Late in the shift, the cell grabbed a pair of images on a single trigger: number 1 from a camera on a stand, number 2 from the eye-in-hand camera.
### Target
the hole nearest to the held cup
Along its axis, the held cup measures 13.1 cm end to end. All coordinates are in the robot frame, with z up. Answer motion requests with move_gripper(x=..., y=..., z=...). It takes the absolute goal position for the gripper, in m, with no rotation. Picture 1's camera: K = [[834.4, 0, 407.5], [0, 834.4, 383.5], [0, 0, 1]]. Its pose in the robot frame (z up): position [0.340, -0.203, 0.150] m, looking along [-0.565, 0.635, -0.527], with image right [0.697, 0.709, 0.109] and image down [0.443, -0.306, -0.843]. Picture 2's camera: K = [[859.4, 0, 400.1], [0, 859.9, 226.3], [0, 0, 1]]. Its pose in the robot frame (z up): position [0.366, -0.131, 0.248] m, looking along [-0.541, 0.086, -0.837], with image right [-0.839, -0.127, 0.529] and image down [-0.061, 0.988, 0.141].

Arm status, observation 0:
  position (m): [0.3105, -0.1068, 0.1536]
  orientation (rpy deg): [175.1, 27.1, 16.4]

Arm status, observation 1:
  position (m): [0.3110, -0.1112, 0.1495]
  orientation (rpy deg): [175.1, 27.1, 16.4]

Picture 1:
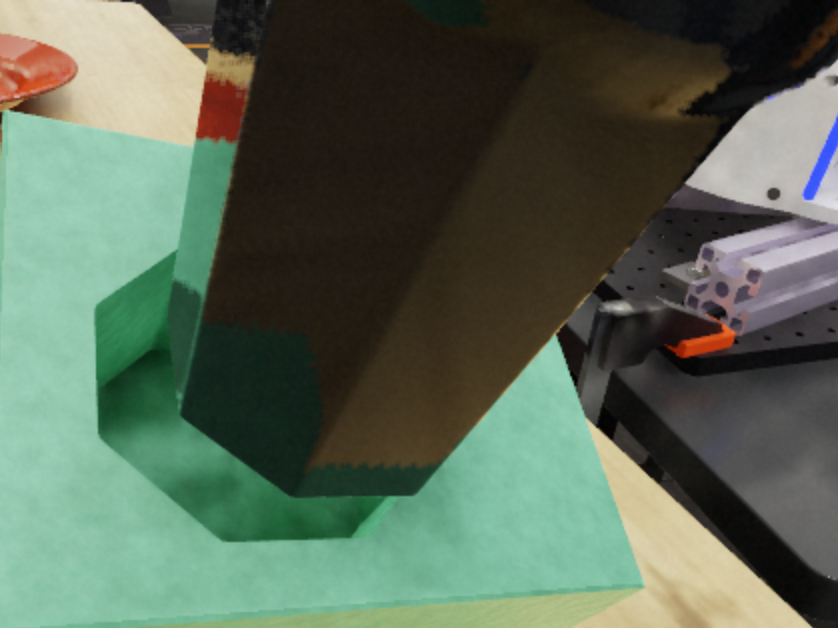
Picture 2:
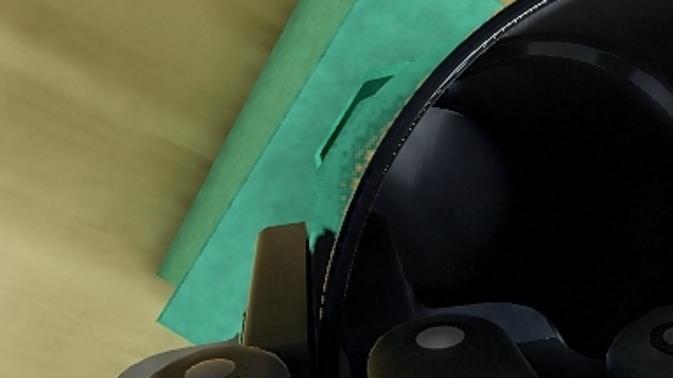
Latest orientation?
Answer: [175.1, 27.1, 16.4]
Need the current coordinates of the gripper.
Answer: [0.3110, -0.1112, 0.1495]
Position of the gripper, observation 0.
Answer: [0.3105, -0.1068, 0.1536]
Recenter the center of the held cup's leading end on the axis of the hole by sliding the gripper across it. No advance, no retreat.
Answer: move_gripper(x=0.3070, y=-0.1157, z=0.1517)
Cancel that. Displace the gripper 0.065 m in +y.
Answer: move_gripper(x=0.3110, y=-0.0462, z=0.1495)
